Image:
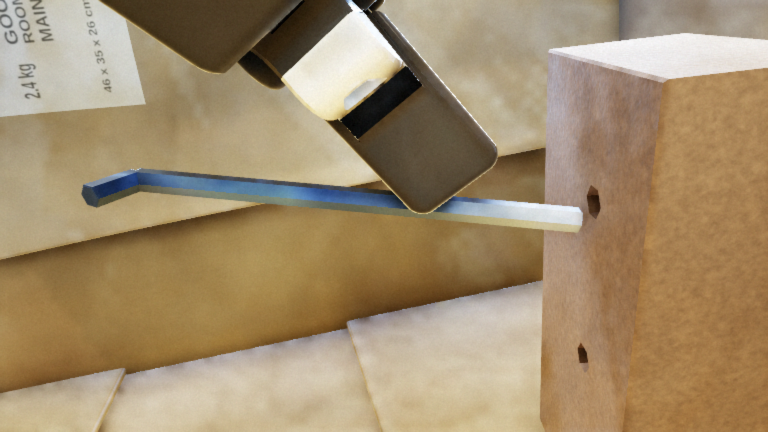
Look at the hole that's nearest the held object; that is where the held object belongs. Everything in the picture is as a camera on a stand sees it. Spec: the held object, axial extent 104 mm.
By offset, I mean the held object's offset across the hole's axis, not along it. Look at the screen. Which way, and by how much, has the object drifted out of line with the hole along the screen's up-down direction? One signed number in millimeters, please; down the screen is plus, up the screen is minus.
+3.4 mm
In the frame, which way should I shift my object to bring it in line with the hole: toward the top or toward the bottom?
top
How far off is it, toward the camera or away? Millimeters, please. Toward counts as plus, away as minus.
-2.8 mm
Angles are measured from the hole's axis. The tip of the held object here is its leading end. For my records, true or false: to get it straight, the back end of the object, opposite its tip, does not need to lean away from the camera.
True
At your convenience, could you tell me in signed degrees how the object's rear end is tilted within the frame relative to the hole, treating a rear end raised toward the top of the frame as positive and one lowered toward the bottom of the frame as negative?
+11°
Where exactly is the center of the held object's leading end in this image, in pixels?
[579, 220]
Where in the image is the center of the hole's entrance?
[593, 202]
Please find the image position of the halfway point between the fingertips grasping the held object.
[458, 182]
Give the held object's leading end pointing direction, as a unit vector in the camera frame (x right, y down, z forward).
[0.99, 0.09, -0.09]
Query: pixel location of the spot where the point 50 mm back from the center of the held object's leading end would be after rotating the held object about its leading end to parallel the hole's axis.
[344, 244]
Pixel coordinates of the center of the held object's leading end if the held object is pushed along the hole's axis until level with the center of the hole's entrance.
[590, 218]
